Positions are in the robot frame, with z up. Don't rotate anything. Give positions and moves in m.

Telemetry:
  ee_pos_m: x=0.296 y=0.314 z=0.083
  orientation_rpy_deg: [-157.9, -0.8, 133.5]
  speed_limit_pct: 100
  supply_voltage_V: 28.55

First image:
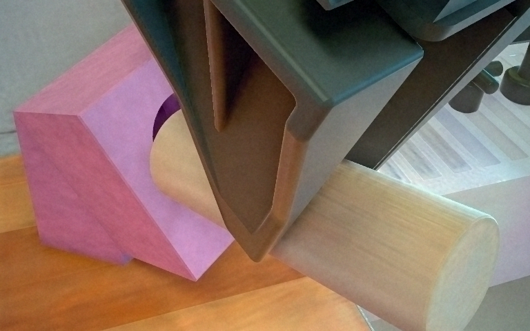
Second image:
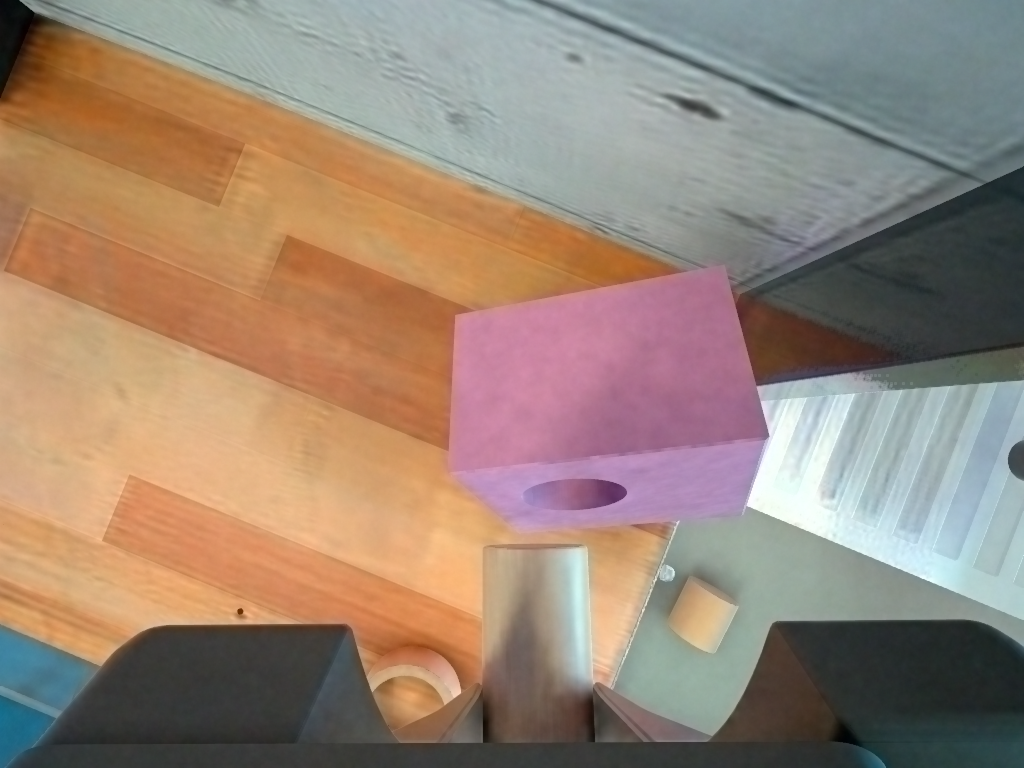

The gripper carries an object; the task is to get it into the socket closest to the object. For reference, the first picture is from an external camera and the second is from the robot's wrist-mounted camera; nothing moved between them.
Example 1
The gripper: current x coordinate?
0.296 m
